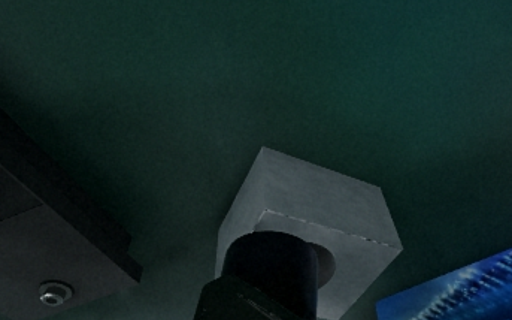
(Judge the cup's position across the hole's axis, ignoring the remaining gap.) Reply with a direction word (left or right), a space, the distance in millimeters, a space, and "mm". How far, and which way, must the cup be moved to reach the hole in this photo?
right 9 mm
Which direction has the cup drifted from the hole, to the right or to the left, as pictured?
It has drifted to the left.
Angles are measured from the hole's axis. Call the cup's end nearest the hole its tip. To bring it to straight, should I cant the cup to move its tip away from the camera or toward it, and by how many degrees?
Tip away from the camera, 5°
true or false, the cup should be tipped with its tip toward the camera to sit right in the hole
false
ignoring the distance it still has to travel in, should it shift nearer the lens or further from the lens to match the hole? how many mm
further from the lens, 25 mm
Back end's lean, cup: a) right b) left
b
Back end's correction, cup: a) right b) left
a
